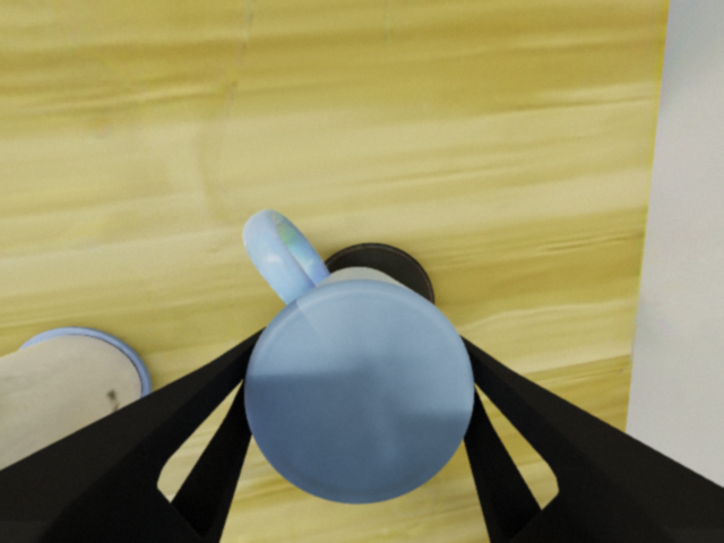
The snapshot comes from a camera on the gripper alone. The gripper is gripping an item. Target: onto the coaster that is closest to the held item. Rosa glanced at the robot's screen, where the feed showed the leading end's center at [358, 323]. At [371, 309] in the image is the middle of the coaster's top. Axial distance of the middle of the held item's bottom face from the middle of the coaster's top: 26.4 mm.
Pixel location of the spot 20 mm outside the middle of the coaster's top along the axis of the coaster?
[374, 318]
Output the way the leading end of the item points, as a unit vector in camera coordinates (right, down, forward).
[-0.03, -0.06, 1.00]
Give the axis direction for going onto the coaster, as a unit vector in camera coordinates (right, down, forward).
[-0.09, -0.18, 0.98]
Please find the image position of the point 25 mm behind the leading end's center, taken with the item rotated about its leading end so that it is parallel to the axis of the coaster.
[361, 338]
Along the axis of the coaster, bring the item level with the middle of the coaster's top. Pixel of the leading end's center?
[355, 310]
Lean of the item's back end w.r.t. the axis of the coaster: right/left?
Left
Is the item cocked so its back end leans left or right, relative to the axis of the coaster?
Left
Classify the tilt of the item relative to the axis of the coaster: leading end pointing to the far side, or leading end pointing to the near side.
Far side
